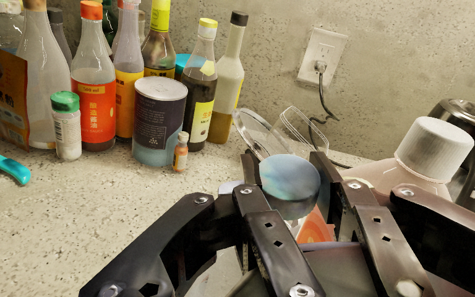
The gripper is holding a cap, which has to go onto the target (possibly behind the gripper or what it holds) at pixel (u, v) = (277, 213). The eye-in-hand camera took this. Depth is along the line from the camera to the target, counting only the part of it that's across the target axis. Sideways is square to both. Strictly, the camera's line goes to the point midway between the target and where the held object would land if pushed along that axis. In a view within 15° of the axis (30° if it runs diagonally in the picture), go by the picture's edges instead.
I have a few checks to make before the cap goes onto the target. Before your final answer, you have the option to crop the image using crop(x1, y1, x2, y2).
crop(220, 130, 340, 250)
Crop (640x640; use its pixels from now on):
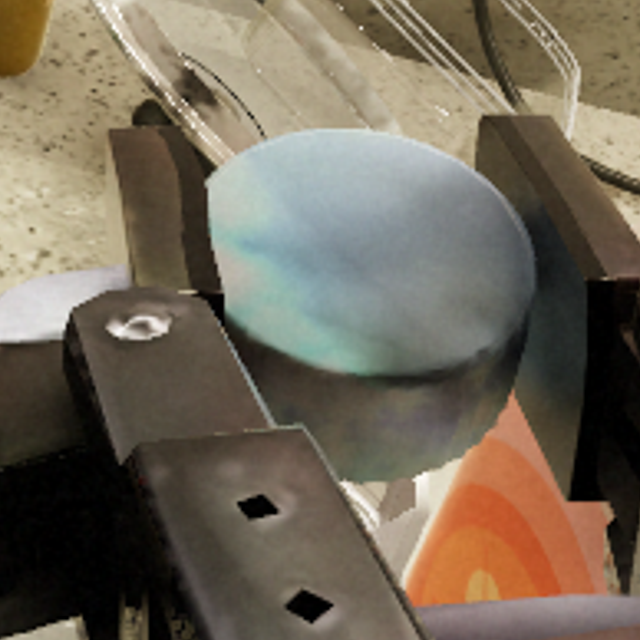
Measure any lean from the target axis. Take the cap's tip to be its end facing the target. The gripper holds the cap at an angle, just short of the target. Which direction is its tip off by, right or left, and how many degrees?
Right, 7.6 degrees
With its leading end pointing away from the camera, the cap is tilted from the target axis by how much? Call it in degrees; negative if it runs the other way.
12.9
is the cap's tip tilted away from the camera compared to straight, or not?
yes
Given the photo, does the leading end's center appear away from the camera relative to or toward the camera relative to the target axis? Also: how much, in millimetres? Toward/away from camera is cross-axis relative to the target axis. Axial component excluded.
0 mm
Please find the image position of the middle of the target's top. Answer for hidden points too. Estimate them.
(305, 447)
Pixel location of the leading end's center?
(342, 344)
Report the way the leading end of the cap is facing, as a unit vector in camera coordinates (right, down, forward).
[-0.01, 0.74, 0.67]
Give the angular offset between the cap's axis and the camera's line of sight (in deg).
40.5 degrees
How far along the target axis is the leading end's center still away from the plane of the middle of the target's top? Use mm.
13 mm
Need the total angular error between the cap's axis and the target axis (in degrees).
15.0 degrees
